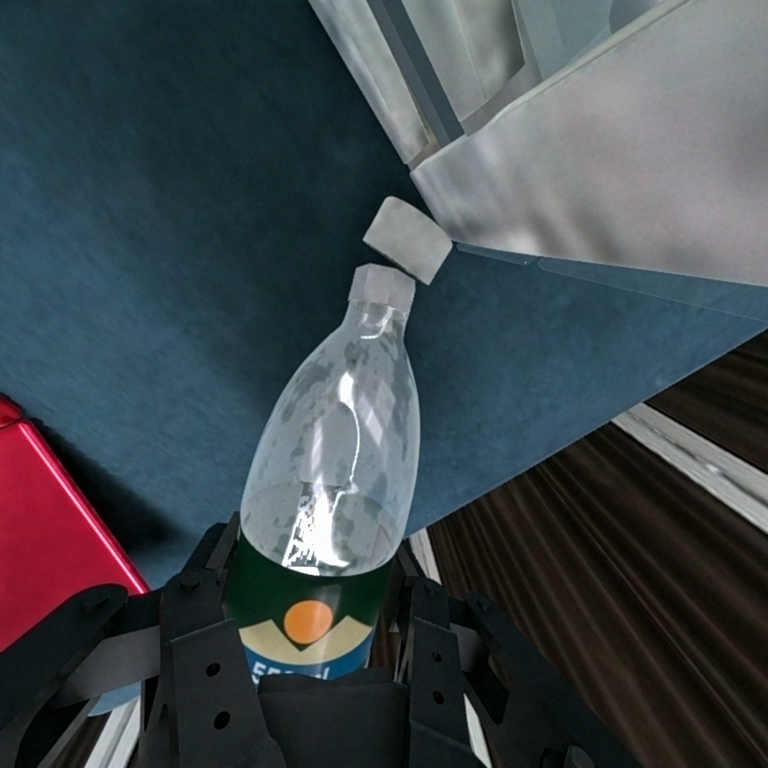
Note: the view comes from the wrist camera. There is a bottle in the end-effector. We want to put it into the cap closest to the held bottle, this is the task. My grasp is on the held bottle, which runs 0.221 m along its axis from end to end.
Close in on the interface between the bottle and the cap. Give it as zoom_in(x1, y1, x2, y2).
zoom_in(240, 160, 580, 500)
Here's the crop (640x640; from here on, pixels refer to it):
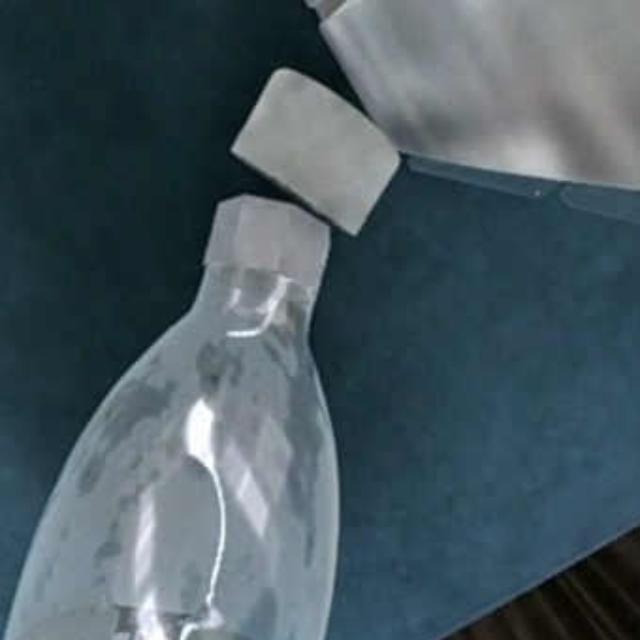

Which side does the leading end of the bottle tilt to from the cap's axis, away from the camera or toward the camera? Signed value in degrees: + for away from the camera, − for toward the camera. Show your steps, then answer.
If it were straight, the bottle would be seen about 92° from end-on
It's seen about 71° from end-on
Its back end leans 92 - 71 = 21° toward the camera, so its leading end points away from the camera
=> 21

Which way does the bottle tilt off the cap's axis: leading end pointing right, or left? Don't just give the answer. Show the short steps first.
Leading end at (276, 224)
50 mm back along its center line: (220, 438)
If it were straight, that would be at (173, 399)
The difference has a component of 55.8 px right
At about 4.14 px/mm, that's 55.8 / 4.14 = 13.5 mm
Its back end leans asin(13.5 / 50) = 16° that way, so its leading end points left
=> Left
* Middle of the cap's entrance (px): (294, 194)
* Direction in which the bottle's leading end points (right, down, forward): [0.25, -0.97, -0.02]
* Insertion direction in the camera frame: [0.53, -0.77, -0.34]
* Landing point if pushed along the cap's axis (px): (294, 194)
